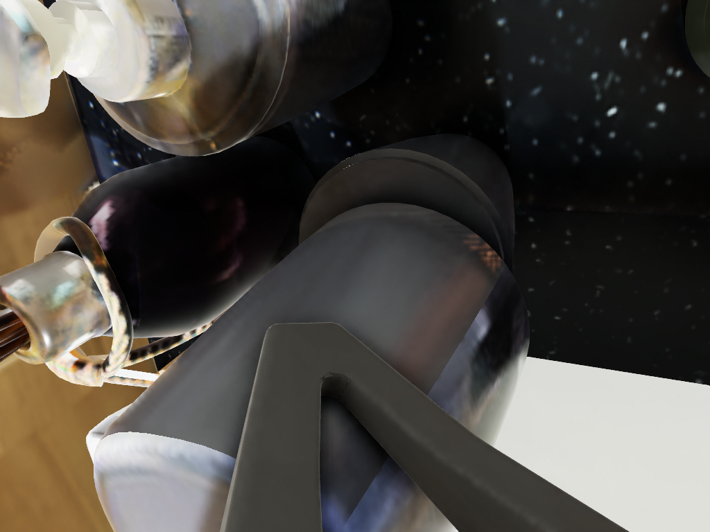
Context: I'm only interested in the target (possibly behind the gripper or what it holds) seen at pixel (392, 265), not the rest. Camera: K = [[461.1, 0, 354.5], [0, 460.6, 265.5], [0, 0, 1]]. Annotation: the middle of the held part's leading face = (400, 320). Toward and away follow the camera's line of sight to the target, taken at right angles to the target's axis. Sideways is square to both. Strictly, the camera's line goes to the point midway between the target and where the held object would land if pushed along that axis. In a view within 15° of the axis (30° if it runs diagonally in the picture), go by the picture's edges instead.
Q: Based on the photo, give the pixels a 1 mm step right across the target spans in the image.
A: 2.8
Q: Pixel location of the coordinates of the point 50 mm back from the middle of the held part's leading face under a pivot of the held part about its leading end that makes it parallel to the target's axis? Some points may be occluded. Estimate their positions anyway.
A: (341, 415)
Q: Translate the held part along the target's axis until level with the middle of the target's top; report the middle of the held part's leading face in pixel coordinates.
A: (409, 306)
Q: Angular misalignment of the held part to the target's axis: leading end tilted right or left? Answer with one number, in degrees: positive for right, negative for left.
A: 2
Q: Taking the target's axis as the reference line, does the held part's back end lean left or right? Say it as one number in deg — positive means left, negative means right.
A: 2
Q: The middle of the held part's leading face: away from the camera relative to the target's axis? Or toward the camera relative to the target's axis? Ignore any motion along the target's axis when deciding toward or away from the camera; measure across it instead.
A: away
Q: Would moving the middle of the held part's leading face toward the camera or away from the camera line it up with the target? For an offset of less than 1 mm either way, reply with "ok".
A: toward
